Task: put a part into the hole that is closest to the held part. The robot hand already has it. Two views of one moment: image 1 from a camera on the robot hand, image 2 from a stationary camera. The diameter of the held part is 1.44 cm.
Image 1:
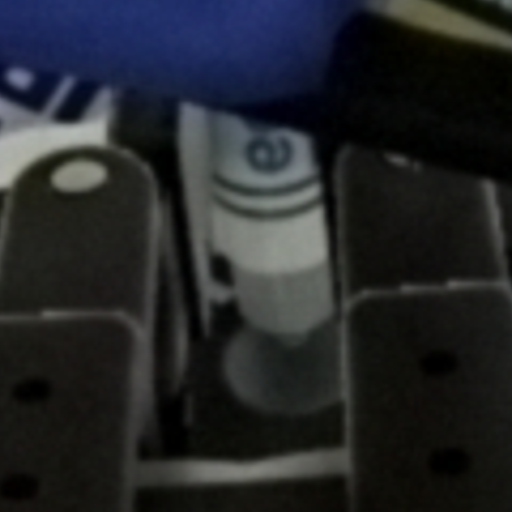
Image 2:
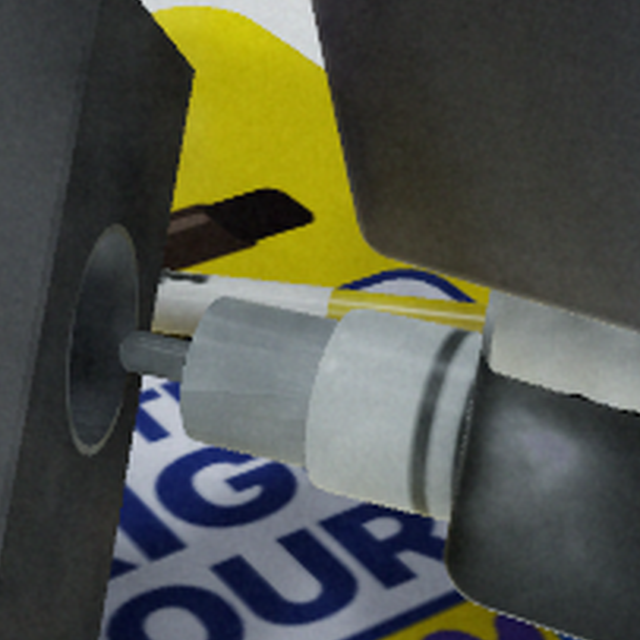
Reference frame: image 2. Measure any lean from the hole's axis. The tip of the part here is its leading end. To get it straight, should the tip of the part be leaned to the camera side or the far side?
Lean it 6° to the camera side.
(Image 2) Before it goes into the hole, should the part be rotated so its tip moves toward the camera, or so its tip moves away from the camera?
It should be rotated so its tip moves toward the camera.
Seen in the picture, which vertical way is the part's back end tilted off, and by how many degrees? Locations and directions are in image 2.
Down, 5°
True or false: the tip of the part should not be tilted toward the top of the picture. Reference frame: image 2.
True
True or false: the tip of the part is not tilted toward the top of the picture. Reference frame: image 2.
False
